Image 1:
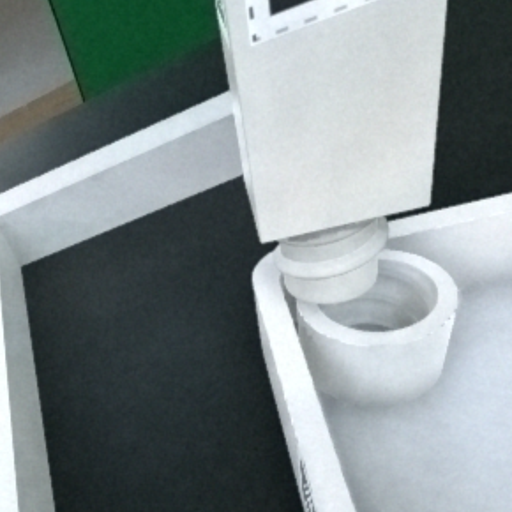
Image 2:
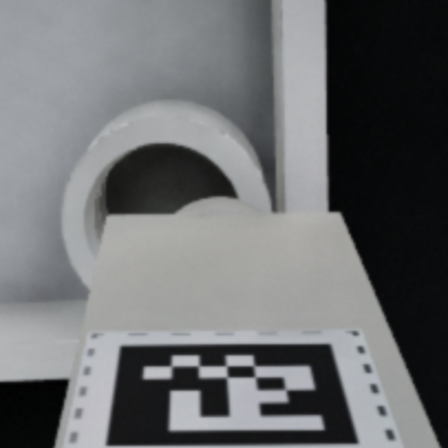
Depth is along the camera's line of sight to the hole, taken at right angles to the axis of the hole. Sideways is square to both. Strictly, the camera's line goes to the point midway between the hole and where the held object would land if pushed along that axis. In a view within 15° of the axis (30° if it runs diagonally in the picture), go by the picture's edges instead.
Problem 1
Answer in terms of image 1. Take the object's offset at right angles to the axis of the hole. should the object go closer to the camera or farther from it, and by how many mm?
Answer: closer to the camera, 2.9 mm
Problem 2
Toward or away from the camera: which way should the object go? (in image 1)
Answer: Toward the camera
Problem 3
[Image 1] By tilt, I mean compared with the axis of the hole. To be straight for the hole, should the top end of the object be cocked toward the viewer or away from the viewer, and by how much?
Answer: Toward the viewer, 5°
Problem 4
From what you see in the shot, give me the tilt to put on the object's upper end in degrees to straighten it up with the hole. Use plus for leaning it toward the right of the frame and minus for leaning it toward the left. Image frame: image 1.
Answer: 2°
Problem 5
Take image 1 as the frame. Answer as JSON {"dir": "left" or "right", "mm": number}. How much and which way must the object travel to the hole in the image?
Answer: {"dir": "right", "mm": 9.6}
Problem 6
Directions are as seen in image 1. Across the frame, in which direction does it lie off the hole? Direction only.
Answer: left
